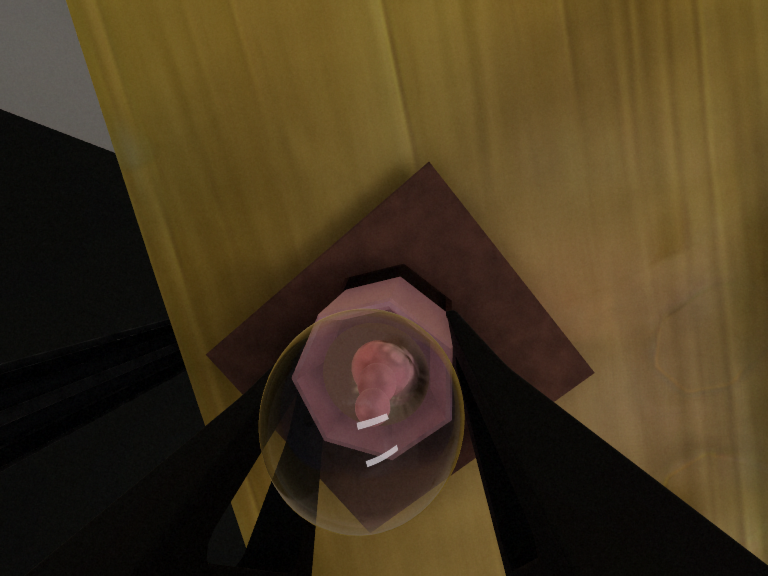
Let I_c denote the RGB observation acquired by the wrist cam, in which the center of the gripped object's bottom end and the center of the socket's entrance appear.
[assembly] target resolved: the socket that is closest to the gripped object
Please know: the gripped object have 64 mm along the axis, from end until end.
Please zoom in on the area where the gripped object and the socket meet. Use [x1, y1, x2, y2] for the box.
[190, 120, 560, 490]
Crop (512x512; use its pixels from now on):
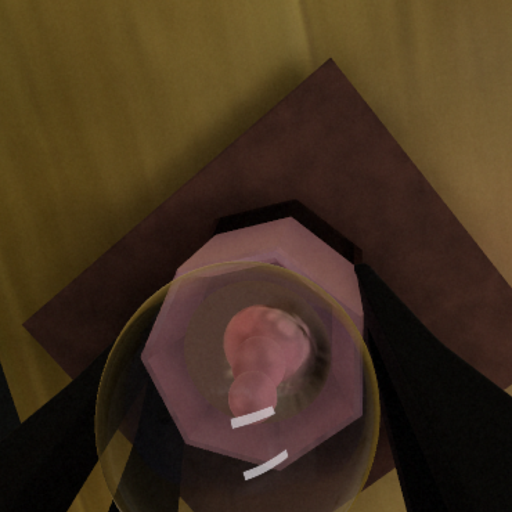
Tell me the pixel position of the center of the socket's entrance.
x=275, y=292
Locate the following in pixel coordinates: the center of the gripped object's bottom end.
x=272, y=302
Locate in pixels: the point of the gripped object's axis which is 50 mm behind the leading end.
x=234, y=409
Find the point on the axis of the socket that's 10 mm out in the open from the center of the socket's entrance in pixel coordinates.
x=275, y=302
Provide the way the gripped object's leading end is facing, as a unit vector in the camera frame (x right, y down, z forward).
[0.12, -0.11, 0.99]
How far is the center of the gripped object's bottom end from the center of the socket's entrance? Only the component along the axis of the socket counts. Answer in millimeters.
2.4 mm
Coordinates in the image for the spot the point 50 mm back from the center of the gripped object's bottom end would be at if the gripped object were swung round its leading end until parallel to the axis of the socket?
x=267, y=412
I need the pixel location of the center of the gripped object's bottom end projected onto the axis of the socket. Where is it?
x=275, y=294
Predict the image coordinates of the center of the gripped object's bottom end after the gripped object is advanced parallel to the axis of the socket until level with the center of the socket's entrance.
x=273, y=300
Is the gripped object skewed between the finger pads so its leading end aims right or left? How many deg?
right, 1°
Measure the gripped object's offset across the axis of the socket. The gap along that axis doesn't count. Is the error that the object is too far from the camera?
Yes
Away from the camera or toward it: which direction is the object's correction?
Toward the camera.
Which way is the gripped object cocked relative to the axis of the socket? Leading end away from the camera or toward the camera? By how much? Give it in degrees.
0°
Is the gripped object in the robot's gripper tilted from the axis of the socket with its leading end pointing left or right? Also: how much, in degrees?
right, 5°
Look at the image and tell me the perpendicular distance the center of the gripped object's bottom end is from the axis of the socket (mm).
2.5 mm
